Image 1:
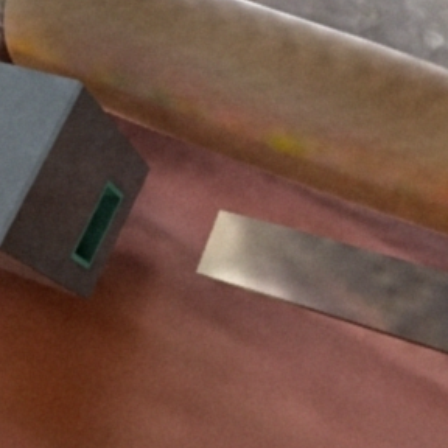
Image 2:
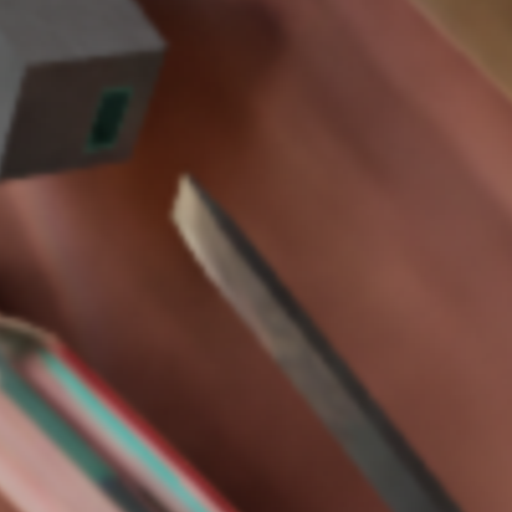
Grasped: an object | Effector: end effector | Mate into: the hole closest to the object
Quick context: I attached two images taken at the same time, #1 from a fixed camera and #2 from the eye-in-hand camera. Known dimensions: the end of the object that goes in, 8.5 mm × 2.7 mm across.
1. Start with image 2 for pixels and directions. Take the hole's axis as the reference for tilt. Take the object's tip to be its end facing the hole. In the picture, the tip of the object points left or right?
left
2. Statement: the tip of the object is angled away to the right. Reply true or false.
false
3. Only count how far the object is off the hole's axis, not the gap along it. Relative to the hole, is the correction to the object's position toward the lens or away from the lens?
Away from the lens
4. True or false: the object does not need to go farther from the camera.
False
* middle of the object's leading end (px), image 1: (208, 241)
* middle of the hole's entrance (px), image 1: (98, 225)
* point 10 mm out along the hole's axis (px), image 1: (162, 245)
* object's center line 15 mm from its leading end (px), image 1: (320, 275)
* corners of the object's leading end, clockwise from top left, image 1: (219, 209), (221, 211), (197, 273), (195, 271)
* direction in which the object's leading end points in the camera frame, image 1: [-0.92, -0.29, 0.28]
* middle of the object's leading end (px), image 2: (179, 194)
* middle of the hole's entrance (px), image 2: (108, 119)
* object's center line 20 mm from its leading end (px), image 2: (269, 308)
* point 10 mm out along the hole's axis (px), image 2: (150, 175)
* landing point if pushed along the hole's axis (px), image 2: (114, 105)
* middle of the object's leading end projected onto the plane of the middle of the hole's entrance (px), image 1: (106, 209)
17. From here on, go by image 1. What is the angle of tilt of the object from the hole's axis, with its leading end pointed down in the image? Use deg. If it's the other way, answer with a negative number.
0.5
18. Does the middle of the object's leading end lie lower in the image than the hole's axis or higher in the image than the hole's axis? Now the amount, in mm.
2.3 mm higher
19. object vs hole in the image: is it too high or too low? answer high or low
high
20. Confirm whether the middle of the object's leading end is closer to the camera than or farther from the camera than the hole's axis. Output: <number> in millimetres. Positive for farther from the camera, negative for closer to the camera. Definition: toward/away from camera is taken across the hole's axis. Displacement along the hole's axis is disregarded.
0.8
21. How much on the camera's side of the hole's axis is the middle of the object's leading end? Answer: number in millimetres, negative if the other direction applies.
-0.8
